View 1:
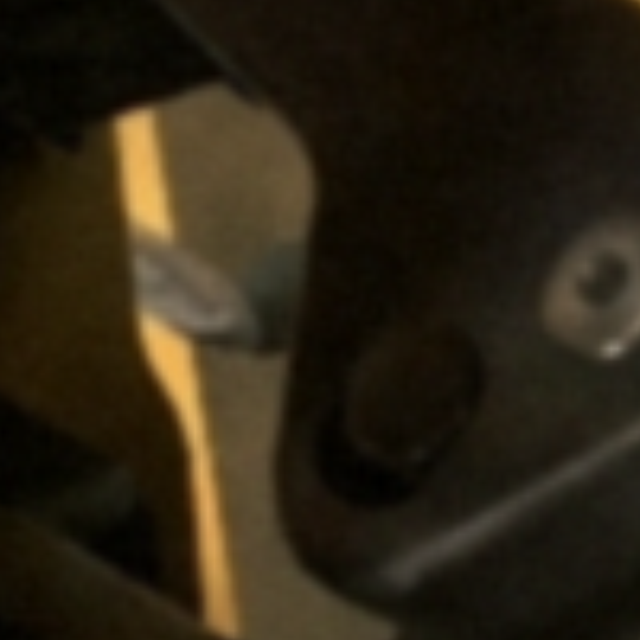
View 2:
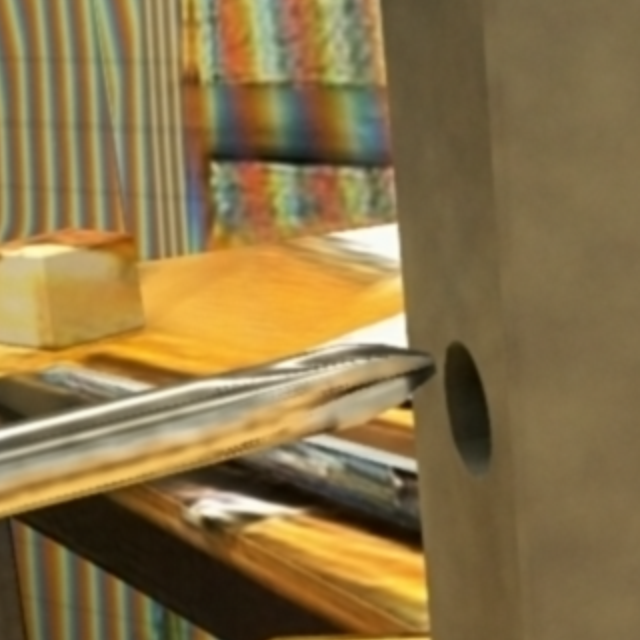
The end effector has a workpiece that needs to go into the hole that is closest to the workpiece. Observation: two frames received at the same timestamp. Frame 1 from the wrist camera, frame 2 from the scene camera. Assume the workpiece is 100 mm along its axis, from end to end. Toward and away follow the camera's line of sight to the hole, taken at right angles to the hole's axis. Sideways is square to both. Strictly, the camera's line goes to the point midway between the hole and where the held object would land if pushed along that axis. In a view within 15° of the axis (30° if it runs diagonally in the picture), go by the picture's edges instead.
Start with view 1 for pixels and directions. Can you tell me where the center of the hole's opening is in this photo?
[277, 297]
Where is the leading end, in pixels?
[254, 339]
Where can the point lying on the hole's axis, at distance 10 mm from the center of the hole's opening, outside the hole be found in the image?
[201, 253]
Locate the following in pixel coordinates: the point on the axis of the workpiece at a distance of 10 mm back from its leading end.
[175, 288]
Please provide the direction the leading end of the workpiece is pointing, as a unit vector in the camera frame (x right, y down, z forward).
[0.61, 0.43, 0.66]
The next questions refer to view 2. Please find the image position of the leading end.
[433, 363]
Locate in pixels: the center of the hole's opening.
[467, 410]
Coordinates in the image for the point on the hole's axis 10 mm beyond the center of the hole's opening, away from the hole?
[328, 436]
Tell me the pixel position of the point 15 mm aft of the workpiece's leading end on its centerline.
[220, 416]
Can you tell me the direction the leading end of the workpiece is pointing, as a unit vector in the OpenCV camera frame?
[0.89, -0.24, 0.39]
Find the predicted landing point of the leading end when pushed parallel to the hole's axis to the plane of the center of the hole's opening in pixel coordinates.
[468, 356]
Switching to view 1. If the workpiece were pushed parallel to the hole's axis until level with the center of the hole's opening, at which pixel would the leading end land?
[274, 350]
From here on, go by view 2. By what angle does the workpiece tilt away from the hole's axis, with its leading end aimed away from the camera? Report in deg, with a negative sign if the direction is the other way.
-1
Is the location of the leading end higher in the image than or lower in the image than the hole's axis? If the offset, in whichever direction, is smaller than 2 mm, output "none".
Higher
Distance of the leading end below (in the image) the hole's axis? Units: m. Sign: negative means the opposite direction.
-0.0037
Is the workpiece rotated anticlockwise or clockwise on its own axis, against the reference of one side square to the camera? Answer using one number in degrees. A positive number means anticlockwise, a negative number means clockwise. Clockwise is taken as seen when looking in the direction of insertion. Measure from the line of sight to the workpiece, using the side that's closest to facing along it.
-23
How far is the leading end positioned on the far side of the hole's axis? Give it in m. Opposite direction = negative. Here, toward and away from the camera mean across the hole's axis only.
-0.0028
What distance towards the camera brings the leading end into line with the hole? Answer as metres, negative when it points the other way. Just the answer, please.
-0.0028
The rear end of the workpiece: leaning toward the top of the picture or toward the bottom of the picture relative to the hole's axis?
Down
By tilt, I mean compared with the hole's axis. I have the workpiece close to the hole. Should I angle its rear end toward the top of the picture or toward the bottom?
Top
